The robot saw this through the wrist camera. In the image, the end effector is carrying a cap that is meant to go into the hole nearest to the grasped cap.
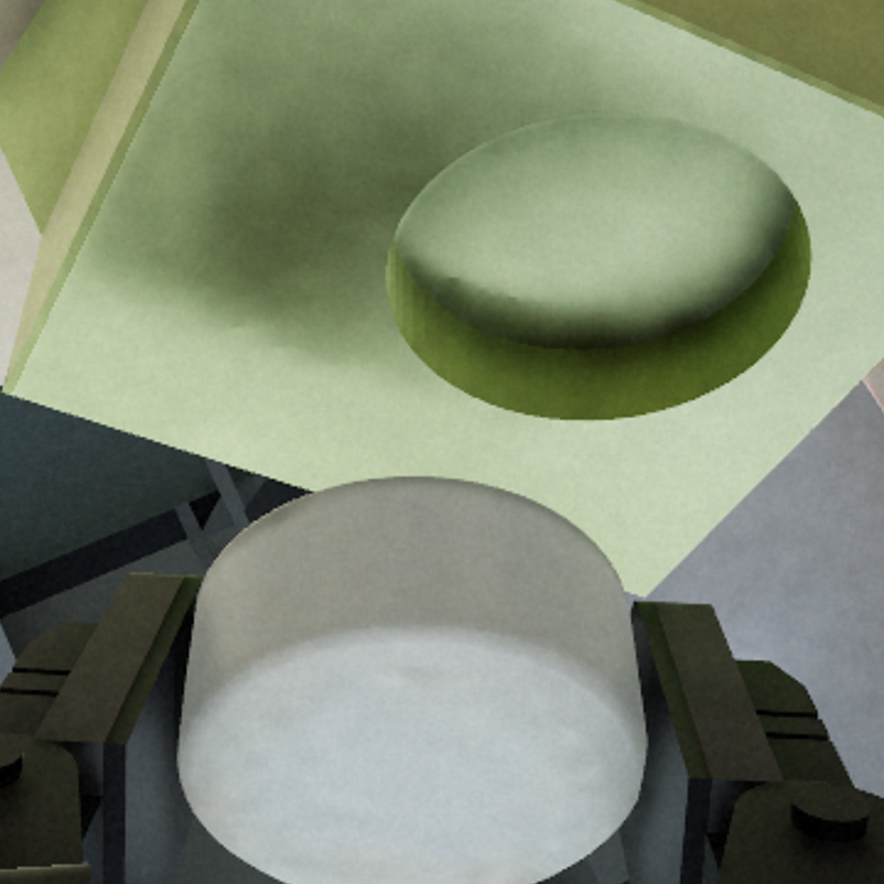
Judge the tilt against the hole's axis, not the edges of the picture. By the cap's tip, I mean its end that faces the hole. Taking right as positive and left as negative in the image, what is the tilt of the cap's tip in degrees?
-2°
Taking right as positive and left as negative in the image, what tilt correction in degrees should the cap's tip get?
2°
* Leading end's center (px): [410, 625]
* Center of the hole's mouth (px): [596, 280]
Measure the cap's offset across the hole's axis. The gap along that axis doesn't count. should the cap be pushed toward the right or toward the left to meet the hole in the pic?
toward the right
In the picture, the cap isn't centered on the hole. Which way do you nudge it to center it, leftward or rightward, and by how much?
Rightward, 18.1 mm
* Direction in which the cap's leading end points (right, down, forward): [0.00, -0.64, 0.77]
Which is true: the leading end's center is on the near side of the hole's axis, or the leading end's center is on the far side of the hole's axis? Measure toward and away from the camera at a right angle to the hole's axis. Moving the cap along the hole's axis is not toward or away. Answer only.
Far side
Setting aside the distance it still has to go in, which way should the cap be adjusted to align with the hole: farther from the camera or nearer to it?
Nearer
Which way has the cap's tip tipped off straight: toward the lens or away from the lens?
Away from the lens, by 5°.
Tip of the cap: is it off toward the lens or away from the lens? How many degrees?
Away from the lens, 5°
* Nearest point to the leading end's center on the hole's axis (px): [617, 521]
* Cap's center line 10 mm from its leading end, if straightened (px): [409, 722]
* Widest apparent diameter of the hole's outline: 425 px
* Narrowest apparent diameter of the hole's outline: 306 px
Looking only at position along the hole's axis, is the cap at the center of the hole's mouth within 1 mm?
No
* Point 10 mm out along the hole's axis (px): [603, 355]
